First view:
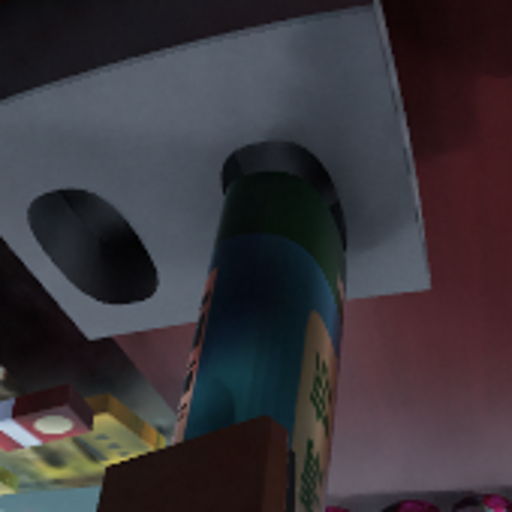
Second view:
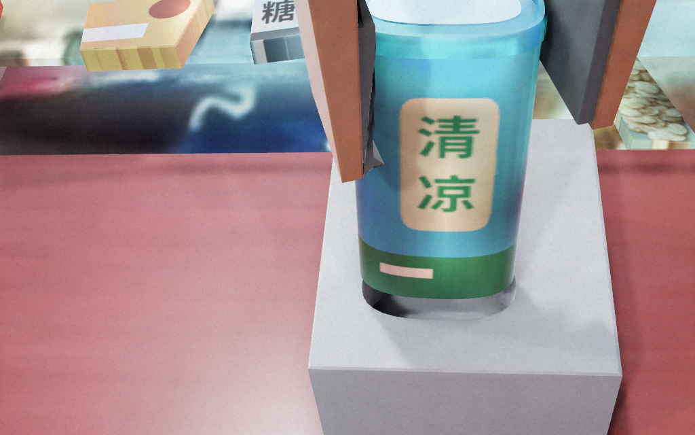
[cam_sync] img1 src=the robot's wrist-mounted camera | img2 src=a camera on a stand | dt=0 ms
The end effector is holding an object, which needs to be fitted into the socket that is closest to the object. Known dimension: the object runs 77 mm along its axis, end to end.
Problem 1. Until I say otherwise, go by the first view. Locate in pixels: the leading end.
(288, 243)
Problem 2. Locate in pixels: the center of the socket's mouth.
(287, 213)
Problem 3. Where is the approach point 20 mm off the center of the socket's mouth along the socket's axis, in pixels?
(286, 291)
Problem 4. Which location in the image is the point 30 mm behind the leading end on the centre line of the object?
(269, 371)
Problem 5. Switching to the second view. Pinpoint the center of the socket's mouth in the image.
(438, 284)
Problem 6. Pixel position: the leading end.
(436, 267)
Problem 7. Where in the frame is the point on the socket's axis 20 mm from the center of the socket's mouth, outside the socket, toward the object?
(437, 237)
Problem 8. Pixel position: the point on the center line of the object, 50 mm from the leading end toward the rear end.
(441, 113)
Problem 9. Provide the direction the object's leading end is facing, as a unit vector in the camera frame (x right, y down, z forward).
[0.05, 0.70, 0.71]
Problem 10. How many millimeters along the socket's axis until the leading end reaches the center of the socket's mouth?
7.8 mm
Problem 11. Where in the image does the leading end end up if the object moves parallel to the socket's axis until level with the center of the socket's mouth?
(436, 284)
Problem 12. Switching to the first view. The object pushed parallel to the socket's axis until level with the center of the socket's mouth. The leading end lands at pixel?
(288, 214)
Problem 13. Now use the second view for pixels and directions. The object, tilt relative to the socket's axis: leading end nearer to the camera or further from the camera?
Nearer
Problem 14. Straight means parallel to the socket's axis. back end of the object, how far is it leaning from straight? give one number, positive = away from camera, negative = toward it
+5.4°
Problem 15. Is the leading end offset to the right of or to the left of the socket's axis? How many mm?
Left, 0.4 mm
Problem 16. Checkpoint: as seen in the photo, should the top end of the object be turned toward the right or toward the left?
left
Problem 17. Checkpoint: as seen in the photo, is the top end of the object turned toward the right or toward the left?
right
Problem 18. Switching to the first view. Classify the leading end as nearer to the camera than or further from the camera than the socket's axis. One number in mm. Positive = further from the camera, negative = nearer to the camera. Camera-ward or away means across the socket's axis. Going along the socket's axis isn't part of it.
0.3
